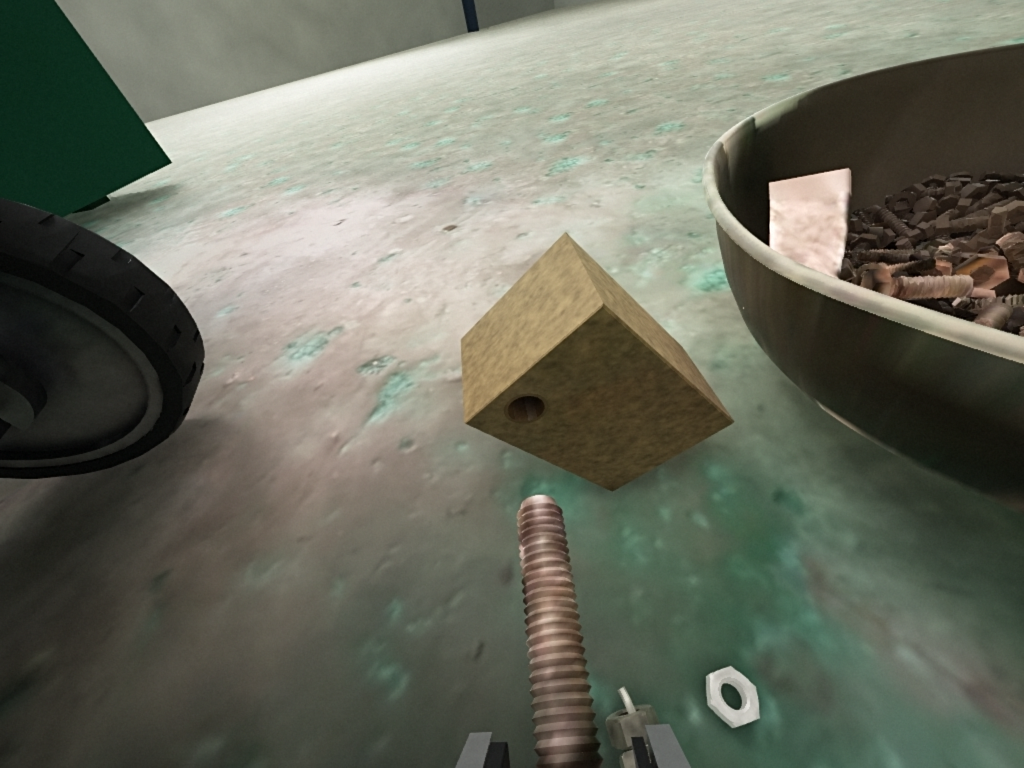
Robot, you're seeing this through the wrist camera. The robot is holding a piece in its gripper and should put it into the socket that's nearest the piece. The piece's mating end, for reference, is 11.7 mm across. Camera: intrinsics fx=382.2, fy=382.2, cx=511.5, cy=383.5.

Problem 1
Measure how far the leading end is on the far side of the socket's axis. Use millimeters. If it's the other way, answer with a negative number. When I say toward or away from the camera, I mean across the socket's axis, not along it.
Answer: -3.8

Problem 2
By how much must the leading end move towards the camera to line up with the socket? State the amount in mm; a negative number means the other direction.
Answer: -3.8

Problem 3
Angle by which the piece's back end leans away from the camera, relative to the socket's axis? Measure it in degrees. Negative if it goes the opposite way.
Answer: -1

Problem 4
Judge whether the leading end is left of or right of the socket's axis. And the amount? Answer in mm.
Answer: left, 1.7 mm

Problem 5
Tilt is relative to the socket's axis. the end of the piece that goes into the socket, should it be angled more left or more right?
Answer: left

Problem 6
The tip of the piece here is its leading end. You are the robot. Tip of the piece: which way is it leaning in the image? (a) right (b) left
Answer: a
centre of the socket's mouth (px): (526, 409)
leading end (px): (538, 504)
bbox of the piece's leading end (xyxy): [519, 494, 557, 513]
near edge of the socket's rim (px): (523, 396)
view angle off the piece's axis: 62°
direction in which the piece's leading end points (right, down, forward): [-0.06, -0.70, 0.71]
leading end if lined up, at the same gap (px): (546, 509)
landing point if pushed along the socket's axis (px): (519, 402)
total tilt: 4°
